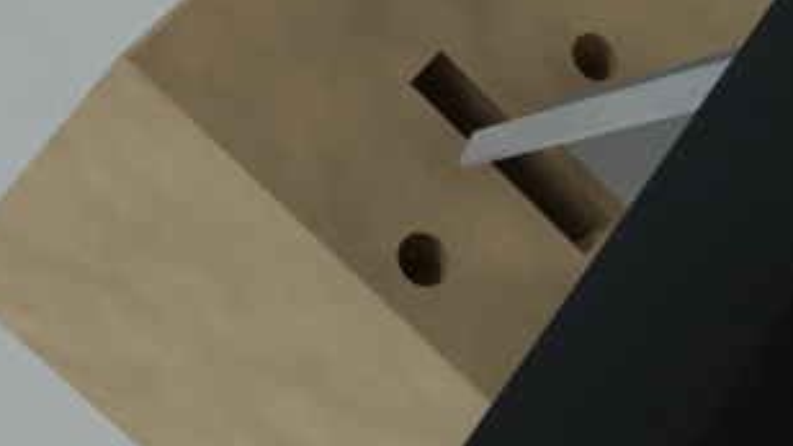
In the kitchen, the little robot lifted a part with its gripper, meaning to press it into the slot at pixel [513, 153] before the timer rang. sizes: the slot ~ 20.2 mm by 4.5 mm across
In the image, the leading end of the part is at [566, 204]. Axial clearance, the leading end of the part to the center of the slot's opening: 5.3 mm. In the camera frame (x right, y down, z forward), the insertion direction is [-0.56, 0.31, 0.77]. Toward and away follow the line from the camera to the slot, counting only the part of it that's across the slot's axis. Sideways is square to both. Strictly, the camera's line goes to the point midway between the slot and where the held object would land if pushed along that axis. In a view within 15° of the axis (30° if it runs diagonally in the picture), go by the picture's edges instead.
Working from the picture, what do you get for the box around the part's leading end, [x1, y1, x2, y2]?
[458, 136, 666, 279]
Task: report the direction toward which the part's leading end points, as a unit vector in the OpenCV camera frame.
[-0.54, 0.08, 0.84]
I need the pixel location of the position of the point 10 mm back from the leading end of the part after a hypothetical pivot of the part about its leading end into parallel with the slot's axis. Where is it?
[631, 162]
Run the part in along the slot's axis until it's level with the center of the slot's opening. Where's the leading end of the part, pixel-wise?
[535, 224]
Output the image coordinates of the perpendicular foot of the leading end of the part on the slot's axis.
[544, 131]
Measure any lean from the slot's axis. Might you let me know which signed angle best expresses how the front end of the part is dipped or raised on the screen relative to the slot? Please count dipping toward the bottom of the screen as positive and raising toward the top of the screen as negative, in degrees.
-10°
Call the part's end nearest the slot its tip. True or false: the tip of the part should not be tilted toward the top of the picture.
True
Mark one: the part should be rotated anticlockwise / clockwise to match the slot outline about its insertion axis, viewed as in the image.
clockwise
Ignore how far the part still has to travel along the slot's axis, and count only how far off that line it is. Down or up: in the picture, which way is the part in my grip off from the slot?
down
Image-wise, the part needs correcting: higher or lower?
Higher
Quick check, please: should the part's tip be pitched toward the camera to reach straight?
Yes
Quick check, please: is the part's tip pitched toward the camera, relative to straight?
No
